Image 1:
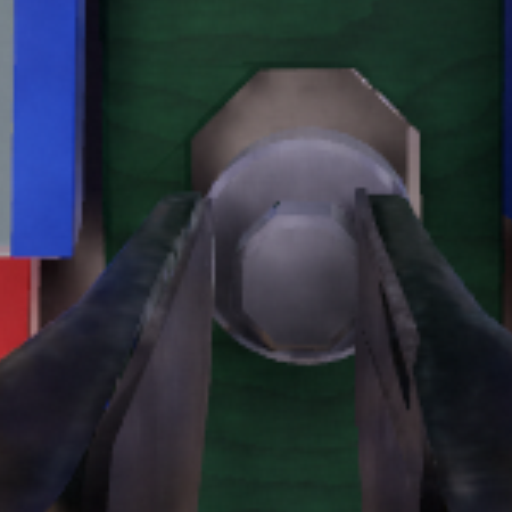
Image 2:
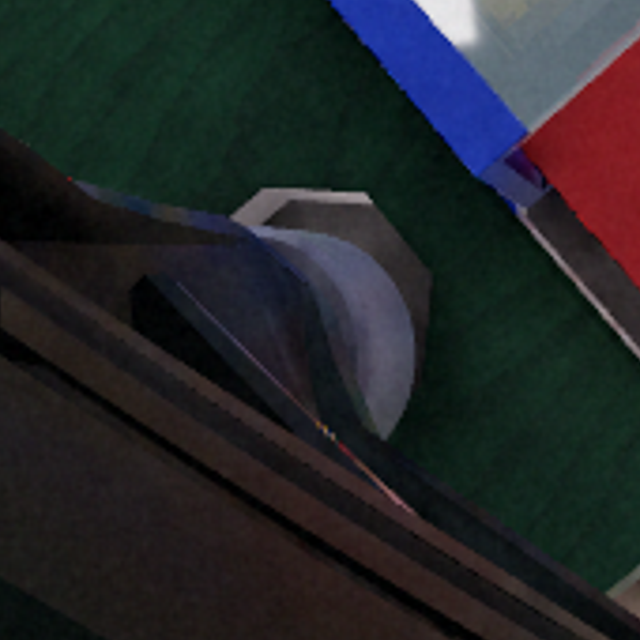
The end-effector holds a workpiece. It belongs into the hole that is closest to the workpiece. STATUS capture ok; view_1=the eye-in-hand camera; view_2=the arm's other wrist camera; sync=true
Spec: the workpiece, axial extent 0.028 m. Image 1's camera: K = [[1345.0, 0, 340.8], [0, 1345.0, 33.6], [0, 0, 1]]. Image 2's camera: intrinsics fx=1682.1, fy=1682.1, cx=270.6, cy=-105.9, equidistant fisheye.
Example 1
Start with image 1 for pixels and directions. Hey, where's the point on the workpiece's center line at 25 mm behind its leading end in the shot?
[302, 279]
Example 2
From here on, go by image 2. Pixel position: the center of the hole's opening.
[295, 320]
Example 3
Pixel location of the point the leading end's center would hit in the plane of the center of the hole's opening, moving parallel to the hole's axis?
[319, 358]
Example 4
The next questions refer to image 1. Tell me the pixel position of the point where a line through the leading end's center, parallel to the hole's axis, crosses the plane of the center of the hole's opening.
[304, 224]
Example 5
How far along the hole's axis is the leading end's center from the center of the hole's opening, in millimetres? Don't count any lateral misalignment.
4 mm
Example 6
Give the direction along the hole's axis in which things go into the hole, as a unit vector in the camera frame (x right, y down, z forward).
[-0.14, -0.06, 0.99]
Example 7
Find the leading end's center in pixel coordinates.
[308, 231]
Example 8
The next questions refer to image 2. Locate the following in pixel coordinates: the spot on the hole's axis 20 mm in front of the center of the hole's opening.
[222, 300]
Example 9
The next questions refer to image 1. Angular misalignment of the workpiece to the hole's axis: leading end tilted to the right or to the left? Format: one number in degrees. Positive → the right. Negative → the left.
8
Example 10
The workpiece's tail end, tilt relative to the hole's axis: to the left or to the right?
left
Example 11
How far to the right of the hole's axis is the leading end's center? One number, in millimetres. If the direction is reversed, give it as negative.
0
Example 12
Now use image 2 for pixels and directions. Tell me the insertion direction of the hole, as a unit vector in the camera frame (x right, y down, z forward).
[0.37, 0.33, 0.87]
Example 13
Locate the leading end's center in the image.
[305, 355]
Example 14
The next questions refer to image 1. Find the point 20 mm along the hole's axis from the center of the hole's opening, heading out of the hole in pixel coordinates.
[329, 215]
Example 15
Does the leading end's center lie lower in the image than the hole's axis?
yes
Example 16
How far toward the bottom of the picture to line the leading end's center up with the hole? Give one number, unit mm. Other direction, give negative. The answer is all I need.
-5
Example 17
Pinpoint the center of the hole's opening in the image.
[308, 185]
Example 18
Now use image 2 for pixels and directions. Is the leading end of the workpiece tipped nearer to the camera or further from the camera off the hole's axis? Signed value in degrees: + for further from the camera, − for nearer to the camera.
-5
